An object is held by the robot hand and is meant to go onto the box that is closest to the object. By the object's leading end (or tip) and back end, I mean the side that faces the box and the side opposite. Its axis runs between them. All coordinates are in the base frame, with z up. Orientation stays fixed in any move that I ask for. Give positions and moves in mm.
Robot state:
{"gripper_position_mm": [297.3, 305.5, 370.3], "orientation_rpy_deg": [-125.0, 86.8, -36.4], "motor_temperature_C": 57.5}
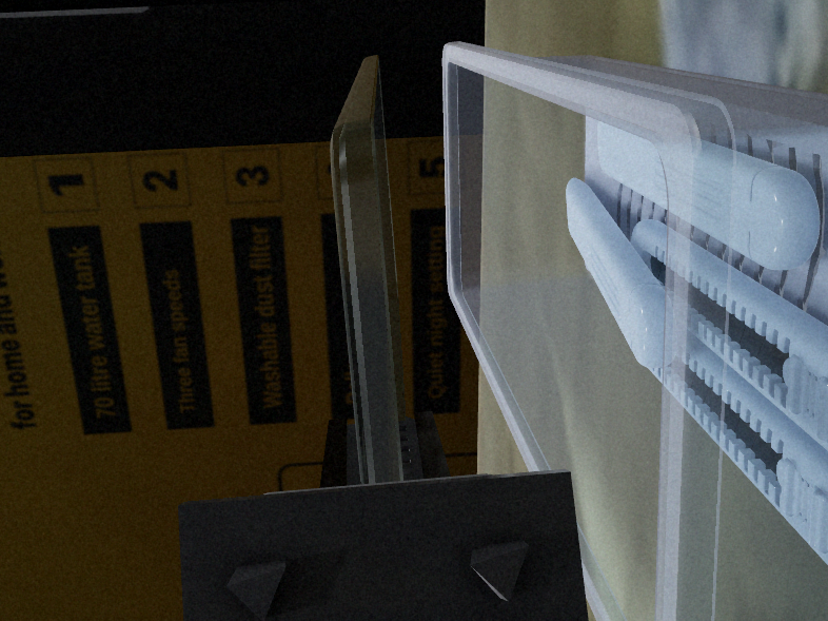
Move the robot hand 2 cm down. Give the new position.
[297.3, 305.5, 350.3]
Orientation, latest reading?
[-125.0, 86.8, -36.4]
